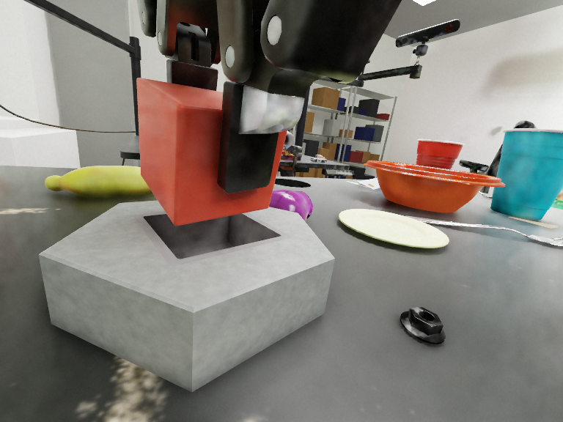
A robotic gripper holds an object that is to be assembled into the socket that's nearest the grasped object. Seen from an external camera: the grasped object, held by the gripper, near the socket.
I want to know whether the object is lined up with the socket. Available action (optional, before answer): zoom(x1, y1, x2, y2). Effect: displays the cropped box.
zoom(100, 30, 340, 270)
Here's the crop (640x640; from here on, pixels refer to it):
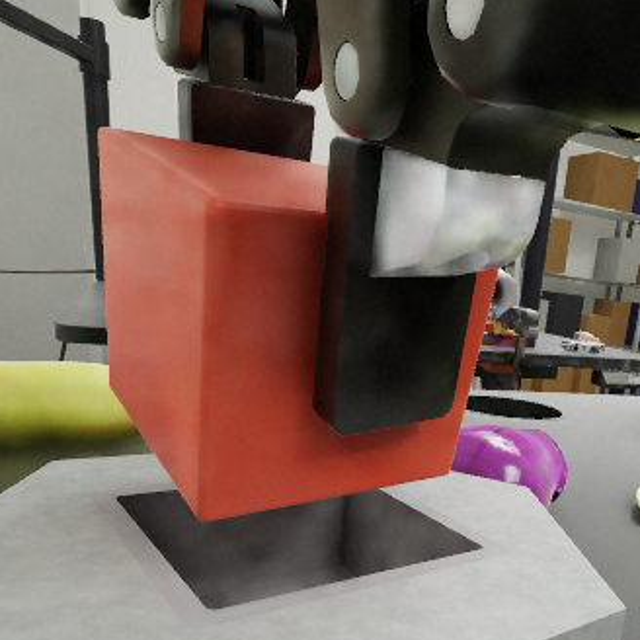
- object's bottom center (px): (281, 433)
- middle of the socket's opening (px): (297, 521)
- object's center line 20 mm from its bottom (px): (290, 330)
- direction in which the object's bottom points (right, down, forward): [-0.23, 0.85, 0.47]
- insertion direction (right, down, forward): [-0.12, 0.95, 0.29]
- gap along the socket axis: 13.8 mm
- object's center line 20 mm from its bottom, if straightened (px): (284, 324)
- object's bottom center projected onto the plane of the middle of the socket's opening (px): (279, 502)
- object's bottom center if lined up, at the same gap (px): (300, 448)

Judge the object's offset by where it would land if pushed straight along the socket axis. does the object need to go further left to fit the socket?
no

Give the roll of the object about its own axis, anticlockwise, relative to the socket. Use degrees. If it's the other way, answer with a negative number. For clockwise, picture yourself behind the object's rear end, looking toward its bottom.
1

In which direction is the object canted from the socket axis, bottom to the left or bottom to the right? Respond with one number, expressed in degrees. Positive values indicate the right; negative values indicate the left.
-3

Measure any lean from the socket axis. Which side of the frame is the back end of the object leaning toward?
Right

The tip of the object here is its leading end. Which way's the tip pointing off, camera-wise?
Away from the camera.

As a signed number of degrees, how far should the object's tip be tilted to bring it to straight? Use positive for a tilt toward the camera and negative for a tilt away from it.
+14°

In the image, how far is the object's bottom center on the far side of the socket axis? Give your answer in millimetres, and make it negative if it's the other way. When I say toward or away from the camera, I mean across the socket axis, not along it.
10.0

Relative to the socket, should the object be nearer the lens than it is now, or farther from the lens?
Nearer

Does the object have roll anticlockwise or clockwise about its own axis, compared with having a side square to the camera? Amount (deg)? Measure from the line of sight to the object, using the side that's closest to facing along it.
27° anticlockwise
